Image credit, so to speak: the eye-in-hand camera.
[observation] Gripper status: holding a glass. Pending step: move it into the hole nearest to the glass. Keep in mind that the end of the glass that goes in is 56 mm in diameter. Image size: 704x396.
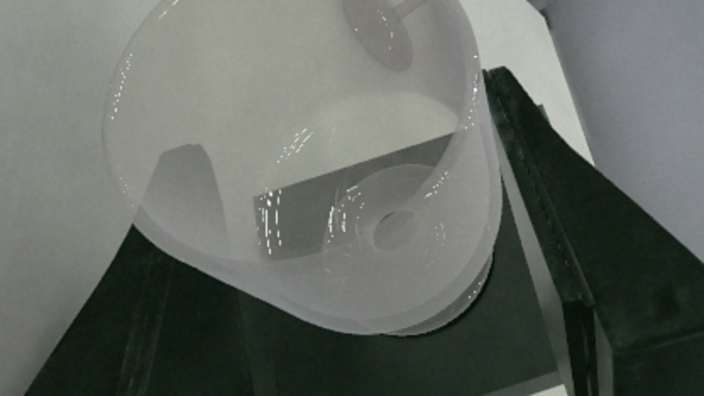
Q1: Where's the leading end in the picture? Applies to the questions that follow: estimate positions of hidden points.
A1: (408, 247)
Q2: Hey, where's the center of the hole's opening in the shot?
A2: (413, 254)
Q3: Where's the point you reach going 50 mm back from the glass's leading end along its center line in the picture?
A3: (371, 198)
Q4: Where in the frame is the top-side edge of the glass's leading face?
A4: (410, 168)
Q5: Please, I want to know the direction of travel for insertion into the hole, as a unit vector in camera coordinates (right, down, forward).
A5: [0.14, 0.48, 0.87]
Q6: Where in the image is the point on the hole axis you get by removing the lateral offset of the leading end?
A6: (402, 238)
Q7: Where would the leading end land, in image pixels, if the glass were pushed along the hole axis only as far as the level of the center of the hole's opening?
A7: (418, 262)
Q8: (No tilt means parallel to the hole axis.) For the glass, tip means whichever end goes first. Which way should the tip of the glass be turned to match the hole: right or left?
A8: Right
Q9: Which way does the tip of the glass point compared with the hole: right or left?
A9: Left
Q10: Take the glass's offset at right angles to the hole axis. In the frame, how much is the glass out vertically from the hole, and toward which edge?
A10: 3 mm, toward the bottom edge
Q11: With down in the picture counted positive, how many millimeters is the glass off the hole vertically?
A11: 3 mm
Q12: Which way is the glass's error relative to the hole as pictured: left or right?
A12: Right
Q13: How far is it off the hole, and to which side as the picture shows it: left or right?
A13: 2 mm to the right
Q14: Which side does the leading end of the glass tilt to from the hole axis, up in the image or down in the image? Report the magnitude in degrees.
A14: up, 3 degrees
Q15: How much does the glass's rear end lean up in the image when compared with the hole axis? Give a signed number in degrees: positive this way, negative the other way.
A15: -3
